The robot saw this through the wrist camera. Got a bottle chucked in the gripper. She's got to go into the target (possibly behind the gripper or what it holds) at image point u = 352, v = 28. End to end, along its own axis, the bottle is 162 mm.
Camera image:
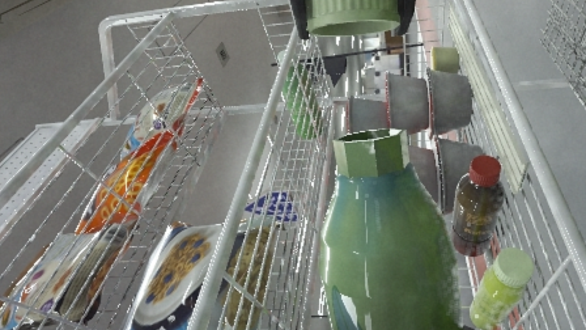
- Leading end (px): x=369, y=134
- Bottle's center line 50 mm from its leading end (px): x=387, y=259
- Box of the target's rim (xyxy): [311, 20, 394, 35]
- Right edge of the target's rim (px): x=394, y=24
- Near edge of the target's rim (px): x=351, y=21
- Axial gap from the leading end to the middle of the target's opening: 36.9 mm
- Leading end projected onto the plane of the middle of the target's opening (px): x=359, y=28

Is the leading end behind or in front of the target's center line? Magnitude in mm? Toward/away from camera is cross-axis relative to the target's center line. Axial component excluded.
Hard to tell from this view: somewhere between 5.0 mm in front and 7.0 mm behind. I'd look again from closer, or from another side.
